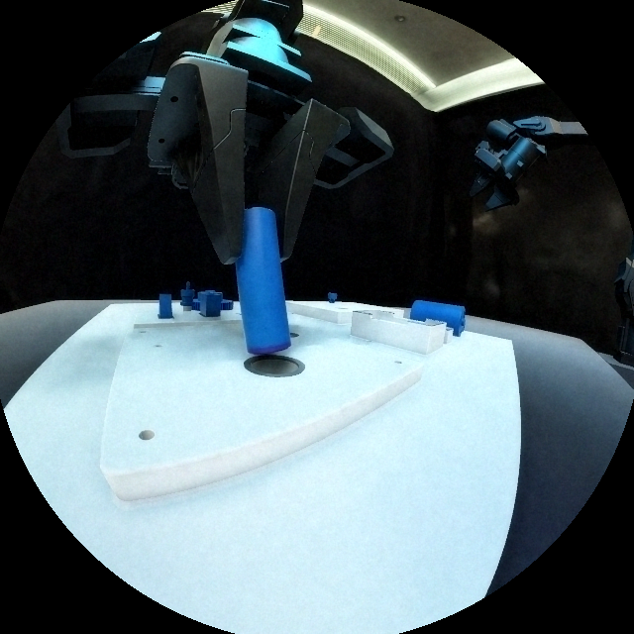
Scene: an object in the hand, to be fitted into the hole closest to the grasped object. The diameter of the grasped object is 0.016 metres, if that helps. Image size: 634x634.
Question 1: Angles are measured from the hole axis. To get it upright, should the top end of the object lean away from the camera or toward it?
toward
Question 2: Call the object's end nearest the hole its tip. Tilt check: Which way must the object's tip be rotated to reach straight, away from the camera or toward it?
The tip must be rotated 7° away from the camera.
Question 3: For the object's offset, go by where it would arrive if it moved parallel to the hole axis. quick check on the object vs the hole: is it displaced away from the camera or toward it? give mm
away from the camera, 1.9 mm
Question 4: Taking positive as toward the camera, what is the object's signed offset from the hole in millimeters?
-1.9 mm
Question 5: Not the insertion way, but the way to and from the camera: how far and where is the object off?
1.9 mm too far from the camera
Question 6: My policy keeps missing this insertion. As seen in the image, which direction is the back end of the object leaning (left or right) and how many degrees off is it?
Left, 11 degrees
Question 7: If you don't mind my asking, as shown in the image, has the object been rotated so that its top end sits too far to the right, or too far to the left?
Its top end sits 11° too far to the left.
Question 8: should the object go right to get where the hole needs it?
yes
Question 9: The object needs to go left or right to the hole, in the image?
Right
